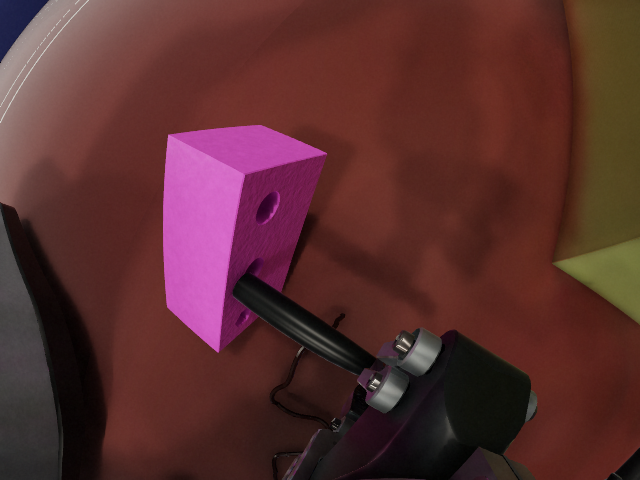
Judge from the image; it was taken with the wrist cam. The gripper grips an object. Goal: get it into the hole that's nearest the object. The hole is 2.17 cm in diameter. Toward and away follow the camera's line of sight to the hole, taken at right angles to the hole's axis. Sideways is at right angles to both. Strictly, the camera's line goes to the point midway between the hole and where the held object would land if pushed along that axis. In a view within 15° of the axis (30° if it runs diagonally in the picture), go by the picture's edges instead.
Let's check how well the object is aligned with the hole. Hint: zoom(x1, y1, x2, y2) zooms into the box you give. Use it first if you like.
zoom(190, 240, 340, 390)
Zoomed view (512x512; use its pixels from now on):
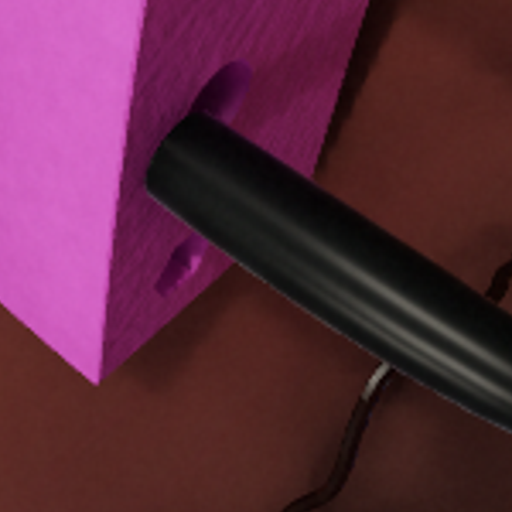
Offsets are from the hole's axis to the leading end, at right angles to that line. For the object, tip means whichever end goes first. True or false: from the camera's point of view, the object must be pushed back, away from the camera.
True
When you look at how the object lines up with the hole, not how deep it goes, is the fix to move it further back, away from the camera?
Yes
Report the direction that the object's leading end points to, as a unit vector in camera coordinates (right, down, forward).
[-0.84, -0.50, 0.20]
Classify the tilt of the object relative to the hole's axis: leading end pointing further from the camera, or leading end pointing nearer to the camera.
Nearer
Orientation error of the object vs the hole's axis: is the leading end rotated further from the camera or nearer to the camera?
Nearer
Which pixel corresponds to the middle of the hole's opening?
(216, 106)
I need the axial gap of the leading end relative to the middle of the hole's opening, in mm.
0.7
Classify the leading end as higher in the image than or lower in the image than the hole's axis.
Lower
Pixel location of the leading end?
(175, 151)
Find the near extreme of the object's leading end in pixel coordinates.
(159, 141)
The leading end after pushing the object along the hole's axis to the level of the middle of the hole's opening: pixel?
(173, 149)
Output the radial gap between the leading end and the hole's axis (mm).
13.0
